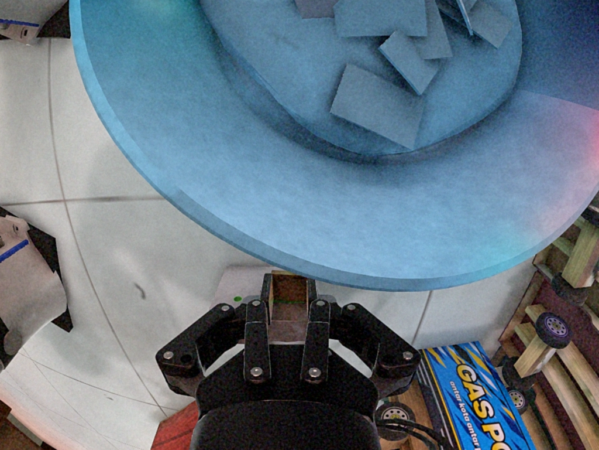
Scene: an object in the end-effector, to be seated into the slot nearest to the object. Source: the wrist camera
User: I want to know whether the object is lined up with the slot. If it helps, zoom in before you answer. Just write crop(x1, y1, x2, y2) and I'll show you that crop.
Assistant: crop(240, 240, 340, 340)
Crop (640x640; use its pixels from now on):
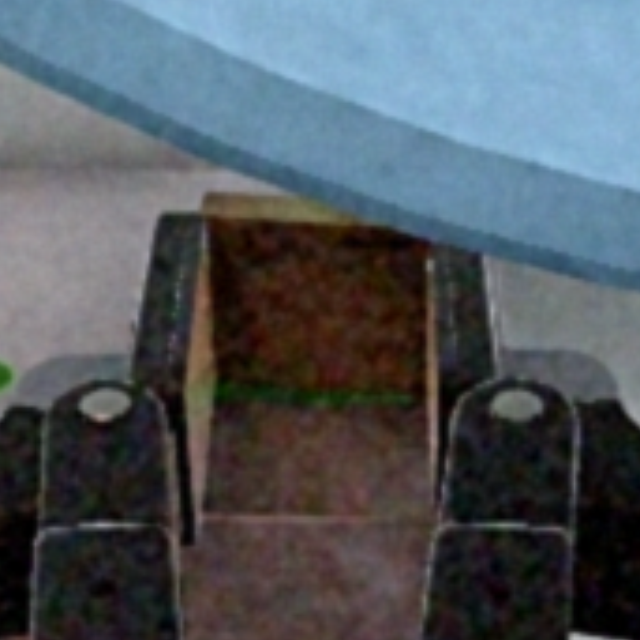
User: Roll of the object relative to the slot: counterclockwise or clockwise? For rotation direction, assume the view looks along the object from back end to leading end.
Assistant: clockwise
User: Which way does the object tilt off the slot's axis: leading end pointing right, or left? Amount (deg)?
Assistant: 0.7° left
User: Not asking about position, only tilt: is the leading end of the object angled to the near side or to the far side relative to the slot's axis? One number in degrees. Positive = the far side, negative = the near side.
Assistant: -3.4
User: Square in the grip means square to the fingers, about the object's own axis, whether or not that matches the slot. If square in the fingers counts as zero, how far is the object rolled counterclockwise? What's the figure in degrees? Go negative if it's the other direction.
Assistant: -6.8
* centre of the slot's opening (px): (326, 384)
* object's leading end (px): (322, 377)
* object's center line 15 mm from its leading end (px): (321, 275)
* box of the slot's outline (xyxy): [207, 367, 444, 400]
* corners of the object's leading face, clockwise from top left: (214, 356), (438, 372), (435, 398), (206, 382)
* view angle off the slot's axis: 50.0°
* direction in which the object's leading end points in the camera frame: [0.00, 0.93, 0.36]
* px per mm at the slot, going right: 8.1
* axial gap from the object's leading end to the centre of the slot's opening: 1.1 mm
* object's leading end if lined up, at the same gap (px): (326, 377)
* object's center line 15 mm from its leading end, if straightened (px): (319, 280)
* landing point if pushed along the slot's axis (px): (323, 384)
